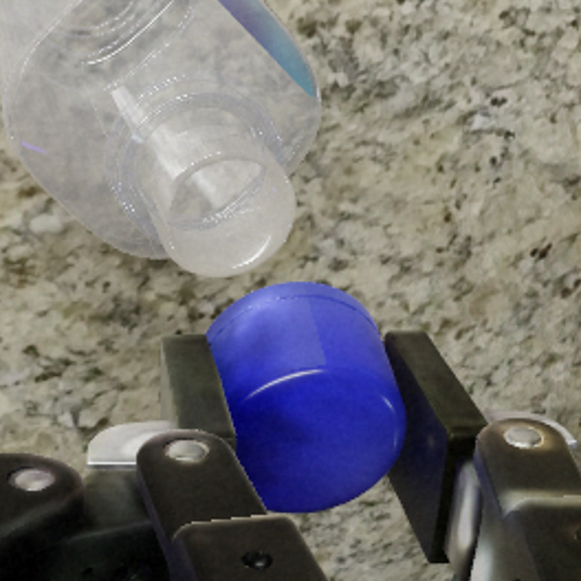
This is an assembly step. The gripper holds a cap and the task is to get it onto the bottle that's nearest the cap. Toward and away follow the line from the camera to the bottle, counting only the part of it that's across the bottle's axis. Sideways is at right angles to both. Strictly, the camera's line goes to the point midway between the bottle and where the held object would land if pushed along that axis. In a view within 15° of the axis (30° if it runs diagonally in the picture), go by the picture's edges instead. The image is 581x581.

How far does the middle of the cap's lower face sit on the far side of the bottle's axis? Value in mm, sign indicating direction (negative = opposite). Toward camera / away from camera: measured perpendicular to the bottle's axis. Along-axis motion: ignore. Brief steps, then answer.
Leading end at (289, 359), bottle at (228, 215)
Gap along the axis ≈ 24.2 mm
Pushed straight on, it lands at (249, 286)
Its miss has a component of 71.9 px further from the camera
Scale that way ≈ 4.65 px/mm
Offset = 71.9 / 4.65 = 15.5 mm
Answer: +15.5

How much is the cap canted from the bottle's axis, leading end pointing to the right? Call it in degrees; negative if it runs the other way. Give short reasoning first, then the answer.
Leading end at (289, 359)
20 mm back along its center line: (308, 437)
If it were straight, that would be at (328, 432)
The difference has a component of 19.8 px to the left
At about 6.7 px/mm, that's 19.8 / 6.7 = 3.0 mm
Its back end leans asin(3.0 / 20) = 9° that way, so its leading end points to the right
Answer: +9
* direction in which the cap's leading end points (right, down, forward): [0.00, -0.41, 0.91]
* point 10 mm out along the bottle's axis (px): (243, 242)
